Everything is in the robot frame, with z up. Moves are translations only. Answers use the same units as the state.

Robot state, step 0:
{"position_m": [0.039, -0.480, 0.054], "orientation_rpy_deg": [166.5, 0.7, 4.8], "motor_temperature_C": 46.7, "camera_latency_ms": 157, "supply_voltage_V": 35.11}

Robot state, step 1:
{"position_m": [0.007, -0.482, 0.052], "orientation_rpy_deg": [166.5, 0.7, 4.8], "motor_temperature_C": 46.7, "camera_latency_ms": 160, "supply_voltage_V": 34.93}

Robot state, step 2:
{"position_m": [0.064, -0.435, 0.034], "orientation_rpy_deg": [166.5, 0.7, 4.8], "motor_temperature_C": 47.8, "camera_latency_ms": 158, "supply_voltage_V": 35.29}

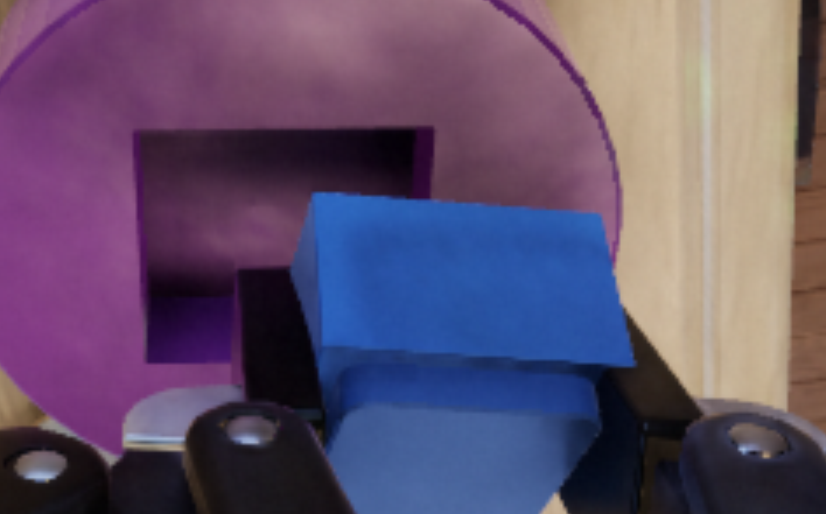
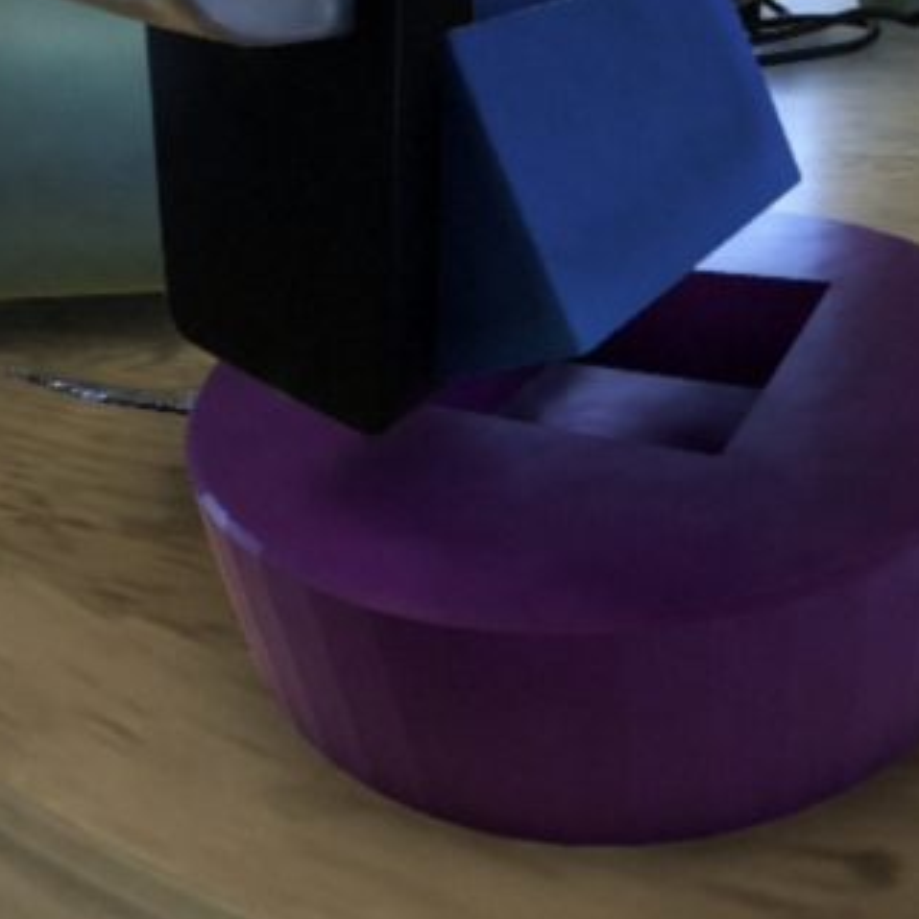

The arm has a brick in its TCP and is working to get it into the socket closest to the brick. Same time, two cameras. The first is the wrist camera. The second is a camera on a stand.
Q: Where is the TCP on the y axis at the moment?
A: -0.435 m
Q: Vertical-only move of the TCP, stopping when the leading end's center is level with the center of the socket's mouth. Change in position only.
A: [0.000, 0.000, -0.011]
